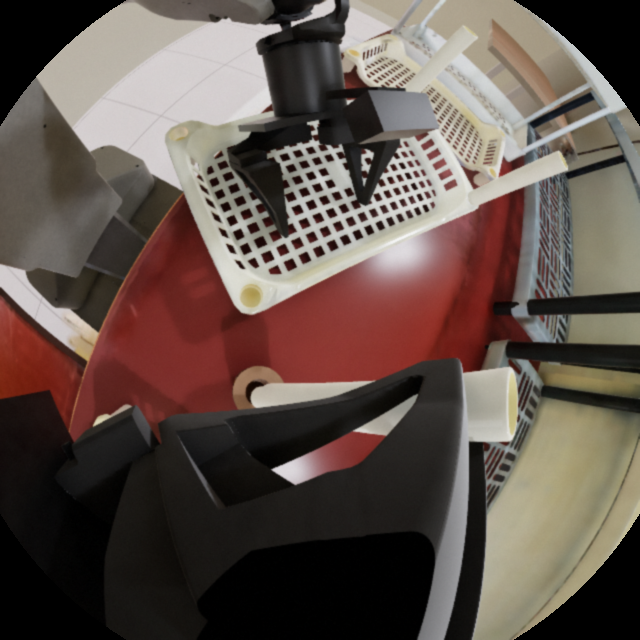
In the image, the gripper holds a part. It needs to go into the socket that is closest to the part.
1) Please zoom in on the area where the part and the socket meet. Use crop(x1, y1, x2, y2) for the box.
crop(230, 340, 330, 440)
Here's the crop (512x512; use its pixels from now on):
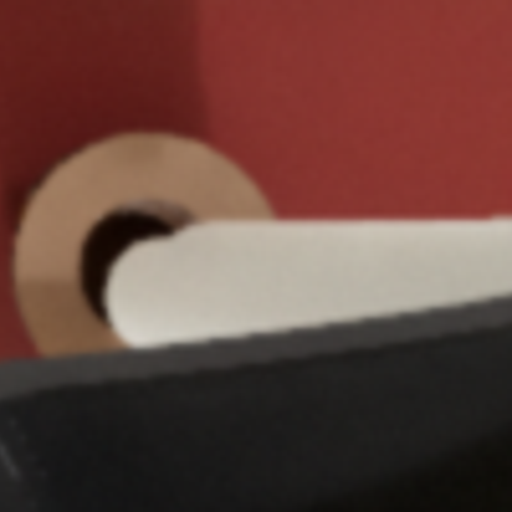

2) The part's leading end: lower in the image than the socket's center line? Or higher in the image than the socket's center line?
lower

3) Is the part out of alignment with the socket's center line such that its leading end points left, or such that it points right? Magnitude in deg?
20 degrees left

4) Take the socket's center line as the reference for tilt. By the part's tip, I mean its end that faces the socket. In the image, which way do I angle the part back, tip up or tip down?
Tip down

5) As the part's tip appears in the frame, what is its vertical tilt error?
Tip tilted up

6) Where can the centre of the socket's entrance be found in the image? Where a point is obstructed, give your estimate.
[151, 269]

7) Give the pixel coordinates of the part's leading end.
[158, 296]

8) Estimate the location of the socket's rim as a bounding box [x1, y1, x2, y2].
[78, 198, 222, 341]

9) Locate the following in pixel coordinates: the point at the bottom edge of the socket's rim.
[149, 341]

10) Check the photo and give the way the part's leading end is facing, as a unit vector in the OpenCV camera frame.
[-0.63, 0.20, 0.75]

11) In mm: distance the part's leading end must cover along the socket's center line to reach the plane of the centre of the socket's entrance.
Can't tell exactly from nearly end-on: roughly 3 to 22 mm. A side view would settle it.

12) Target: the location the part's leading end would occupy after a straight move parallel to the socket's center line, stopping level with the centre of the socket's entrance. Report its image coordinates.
[145, 295]

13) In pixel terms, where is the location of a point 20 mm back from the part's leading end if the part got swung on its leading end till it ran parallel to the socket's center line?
[176, 297]
